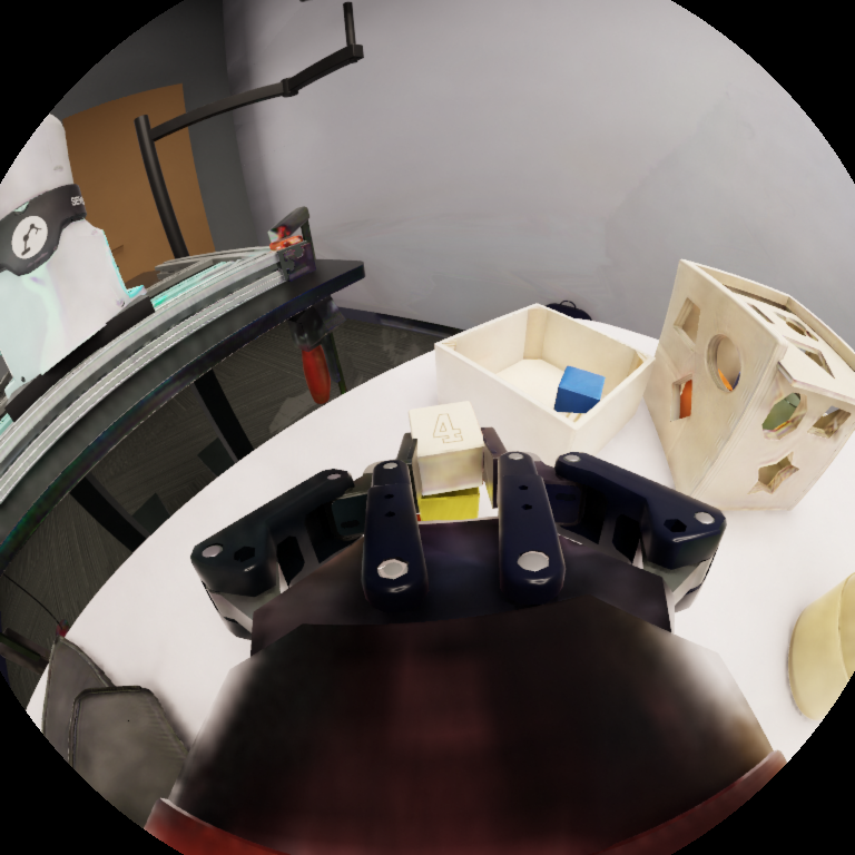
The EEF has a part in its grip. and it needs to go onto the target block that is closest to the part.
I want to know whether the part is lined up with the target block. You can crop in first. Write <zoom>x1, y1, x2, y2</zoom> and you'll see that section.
<zoom>400, 390, 520, 510</zoom>
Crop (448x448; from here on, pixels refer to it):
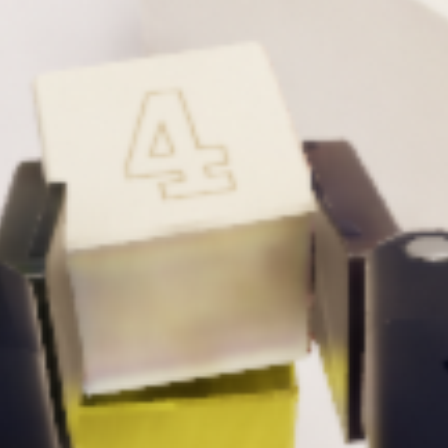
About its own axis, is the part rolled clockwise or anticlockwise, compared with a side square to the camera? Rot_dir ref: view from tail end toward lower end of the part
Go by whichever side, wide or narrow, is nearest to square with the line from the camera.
anticlockwise
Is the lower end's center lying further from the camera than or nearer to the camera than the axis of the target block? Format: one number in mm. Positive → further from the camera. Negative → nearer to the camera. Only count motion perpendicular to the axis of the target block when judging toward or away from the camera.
0
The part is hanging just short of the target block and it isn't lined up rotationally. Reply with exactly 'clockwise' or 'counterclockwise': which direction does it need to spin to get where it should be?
clockwise
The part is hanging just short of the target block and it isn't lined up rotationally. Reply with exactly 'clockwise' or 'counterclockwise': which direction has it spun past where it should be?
counterclockwise
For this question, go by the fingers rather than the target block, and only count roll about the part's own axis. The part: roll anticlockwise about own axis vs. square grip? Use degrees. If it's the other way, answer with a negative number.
7.2
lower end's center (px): x=178, y=291
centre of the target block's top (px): x=175, y=313
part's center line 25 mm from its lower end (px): x=168, y=156
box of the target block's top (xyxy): [63, 222, 301, 413]
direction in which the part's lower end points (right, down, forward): [0.09, 0.72, 0.69]
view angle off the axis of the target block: 39.3 degrees
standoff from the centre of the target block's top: 5 mm
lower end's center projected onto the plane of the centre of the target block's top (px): x=179, y=314
